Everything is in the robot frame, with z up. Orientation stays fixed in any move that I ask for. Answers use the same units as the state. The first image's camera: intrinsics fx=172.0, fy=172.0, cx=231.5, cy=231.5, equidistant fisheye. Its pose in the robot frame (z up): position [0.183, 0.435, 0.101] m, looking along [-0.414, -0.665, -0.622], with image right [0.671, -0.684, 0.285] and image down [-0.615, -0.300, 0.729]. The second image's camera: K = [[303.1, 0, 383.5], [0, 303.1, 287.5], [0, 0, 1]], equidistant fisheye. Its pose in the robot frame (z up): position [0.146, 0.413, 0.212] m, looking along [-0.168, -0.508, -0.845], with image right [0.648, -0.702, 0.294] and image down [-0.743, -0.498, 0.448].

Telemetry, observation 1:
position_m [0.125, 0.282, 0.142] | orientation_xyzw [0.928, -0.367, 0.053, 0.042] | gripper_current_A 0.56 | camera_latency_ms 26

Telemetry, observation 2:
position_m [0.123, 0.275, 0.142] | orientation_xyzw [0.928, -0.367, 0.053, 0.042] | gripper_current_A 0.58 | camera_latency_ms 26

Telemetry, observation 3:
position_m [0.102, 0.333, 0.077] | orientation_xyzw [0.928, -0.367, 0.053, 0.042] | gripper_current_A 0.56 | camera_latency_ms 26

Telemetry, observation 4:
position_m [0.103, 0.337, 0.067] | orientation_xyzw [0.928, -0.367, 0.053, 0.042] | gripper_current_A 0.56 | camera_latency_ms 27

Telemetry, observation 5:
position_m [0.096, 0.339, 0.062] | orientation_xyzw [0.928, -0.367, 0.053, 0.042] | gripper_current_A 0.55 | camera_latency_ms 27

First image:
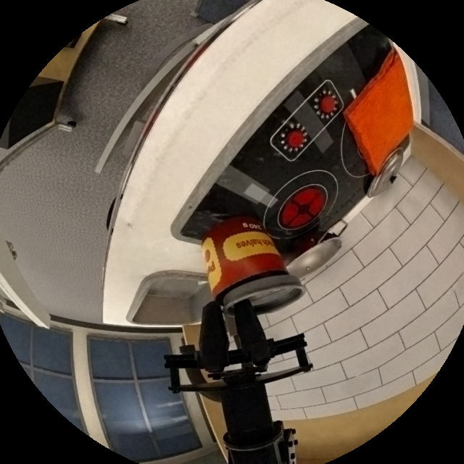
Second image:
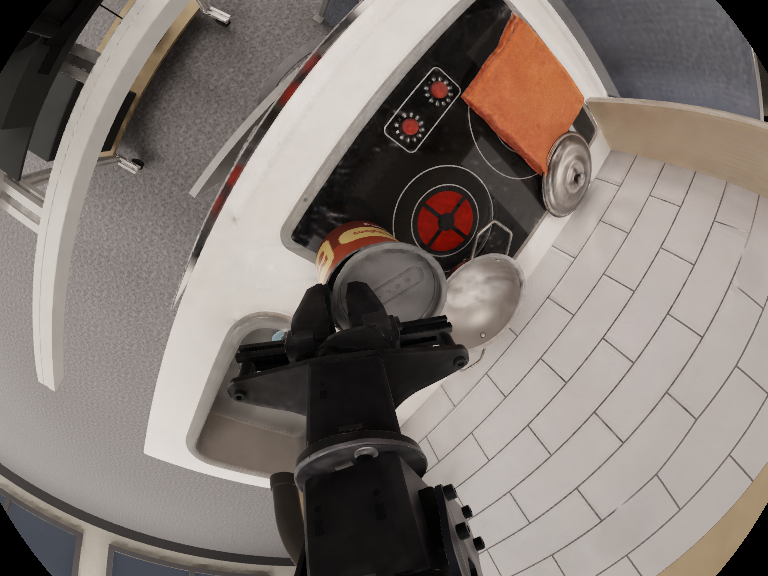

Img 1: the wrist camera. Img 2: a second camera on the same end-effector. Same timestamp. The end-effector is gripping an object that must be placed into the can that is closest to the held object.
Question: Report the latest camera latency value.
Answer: 27 ms
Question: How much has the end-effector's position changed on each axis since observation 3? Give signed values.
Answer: [-0.006, 0.006, -0.015]
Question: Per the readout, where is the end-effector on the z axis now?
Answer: 0.062 m
